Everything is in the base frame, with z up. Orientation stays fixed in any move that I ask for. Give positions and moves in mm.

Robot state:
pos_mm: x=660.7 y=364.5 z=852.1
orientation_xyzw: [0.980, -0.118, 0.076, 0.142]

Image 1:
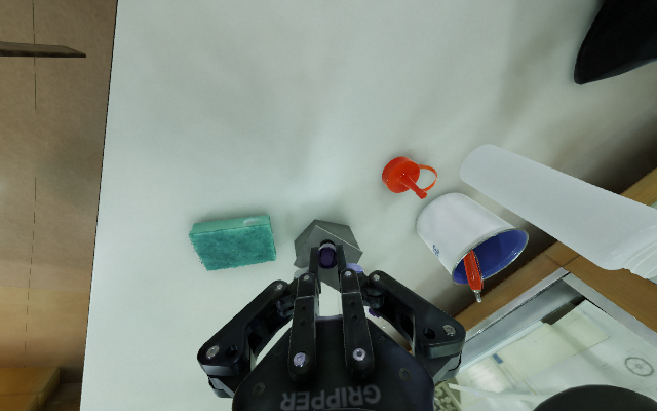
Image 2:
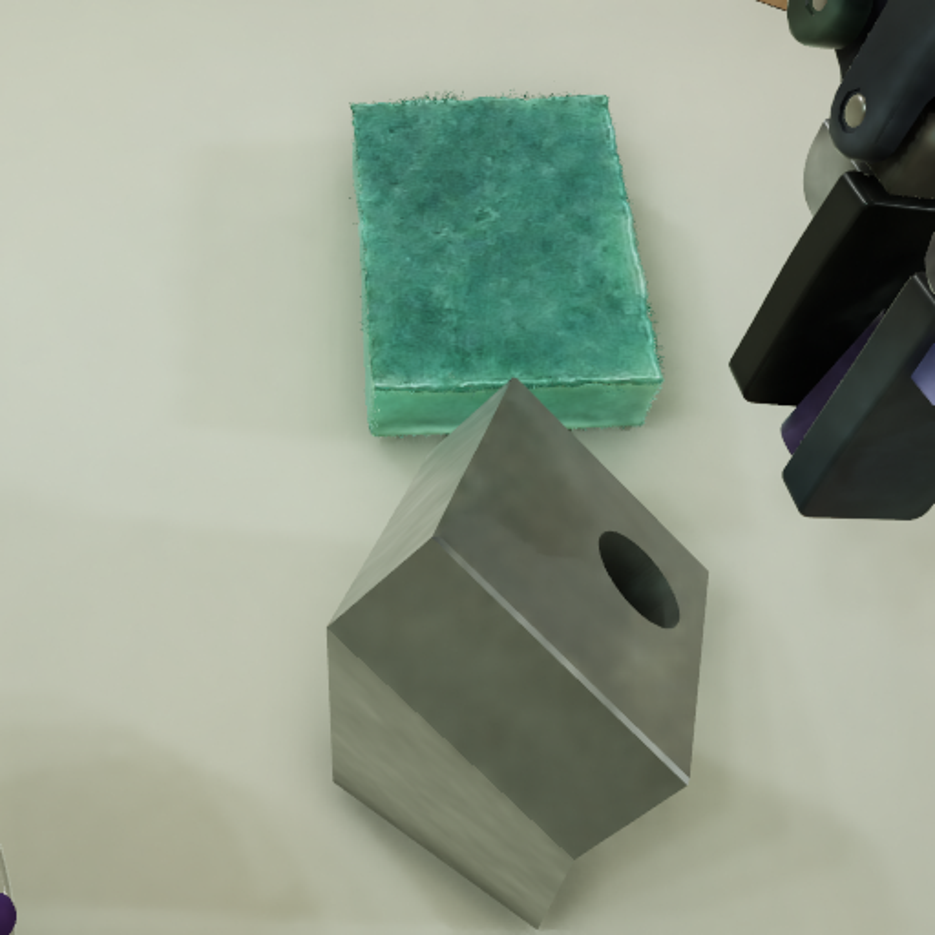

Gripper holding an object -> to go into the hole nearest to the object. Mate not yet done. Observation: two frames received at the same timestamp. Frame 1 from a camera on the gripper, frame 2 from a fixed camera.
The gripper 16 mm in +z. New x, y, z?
x=660.7 y=364.5 z=868.1
